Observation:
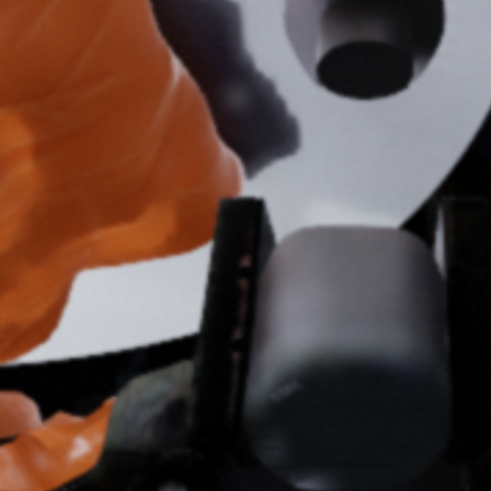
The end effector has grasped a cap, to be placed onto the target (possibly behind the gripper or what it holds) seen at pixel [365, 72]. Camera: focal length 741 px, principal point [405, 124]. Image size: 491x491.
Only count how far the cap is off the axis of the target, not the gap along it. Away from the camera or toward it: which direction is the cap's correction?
Toward the camera.
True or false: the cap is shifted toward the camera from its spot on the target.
False
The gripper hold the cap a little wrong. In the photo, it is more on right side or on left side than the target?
Left side
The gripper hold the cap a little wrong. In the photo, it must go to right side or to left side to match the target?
Right side
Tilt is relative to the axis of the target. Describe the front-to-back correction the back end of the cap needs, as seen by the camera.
Leaning away from the camera
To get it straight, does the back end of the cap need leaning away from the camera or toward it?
Away from the camera
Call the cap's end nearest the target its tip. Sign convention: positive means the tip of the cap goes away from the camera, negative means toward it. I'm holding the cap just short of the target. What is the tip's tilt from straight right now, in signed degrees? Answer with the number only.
10.0
